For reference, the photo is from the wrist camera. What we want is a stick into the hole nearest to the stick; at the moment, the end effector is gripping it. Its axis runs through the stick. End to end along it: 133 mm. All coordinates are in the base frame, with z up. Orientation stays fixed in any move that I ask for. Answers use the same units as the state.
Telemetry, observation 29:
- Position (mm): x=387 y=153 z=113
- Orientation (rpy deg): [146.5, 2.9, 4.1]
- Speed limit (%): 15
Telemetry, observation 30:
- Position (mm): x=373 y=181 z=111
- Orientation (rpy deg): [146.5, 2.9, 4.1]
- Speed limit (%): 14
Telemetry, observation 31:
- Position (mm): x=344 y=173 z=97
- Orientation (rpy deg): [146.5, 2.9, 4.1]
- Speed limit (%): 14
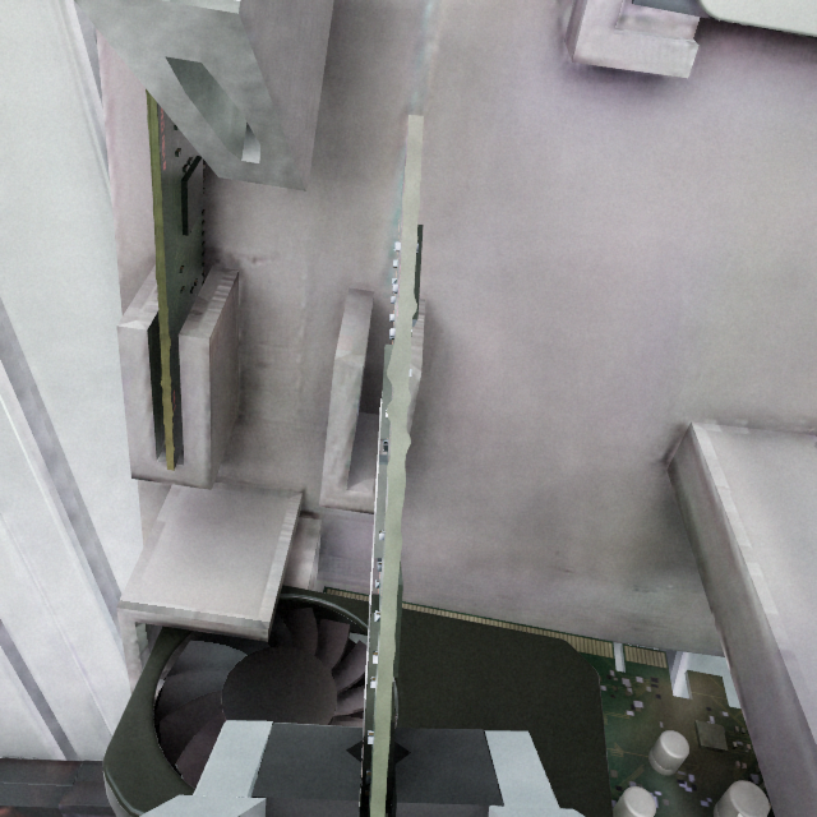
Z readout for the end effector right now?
97 mm
